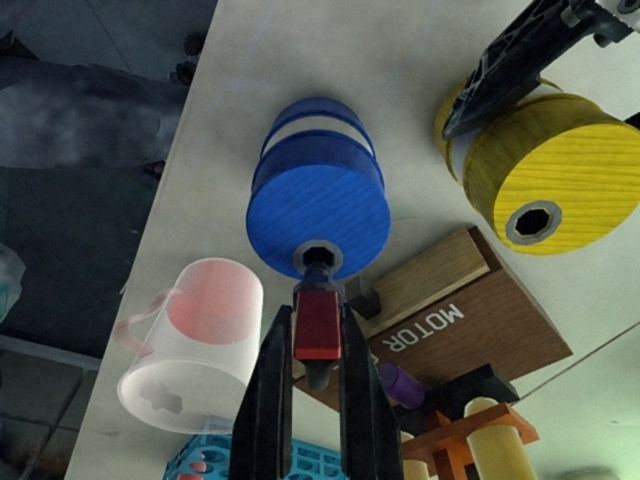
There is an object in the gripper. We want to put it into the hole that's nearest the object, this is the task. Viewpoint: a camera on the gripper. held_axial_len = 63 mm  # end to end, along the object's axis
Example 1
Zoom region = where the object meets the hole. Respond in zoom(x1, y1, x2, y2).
zoom(230, 220, 400, 390)
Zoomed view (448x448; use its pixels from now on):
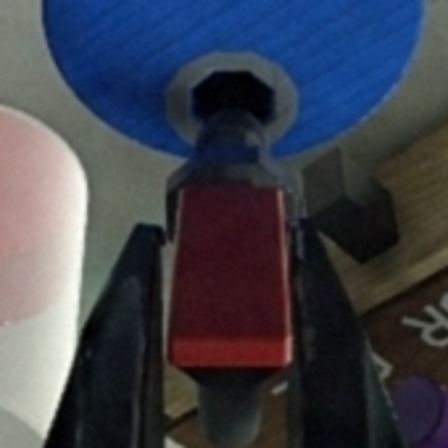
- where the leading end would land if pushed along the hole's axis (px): (232, 121)
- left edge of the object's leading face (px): (201, 132)
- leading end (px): (232, 132)
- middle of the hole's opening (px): (231, 105)
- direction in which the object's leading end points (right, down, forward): [0.00, -0.45, 0.89]
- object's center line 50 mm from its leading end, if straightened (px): (234, 395)

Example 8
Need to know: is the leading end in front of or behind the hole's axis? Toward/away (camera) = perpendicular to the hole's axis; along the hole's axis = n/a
behind

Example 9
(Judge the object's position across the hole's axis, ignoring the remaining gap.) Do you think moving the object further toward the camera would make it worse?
No

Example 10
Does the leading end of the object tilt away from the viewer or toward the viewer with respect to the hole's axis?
away

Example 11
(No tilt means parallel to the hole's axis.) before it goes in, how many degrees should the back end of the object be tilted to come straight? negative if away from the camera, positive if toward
-10°
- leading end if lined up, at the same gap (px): (231, 115)
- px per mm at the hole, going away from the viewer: 4.7
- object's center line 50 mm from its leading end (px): (229, 348)
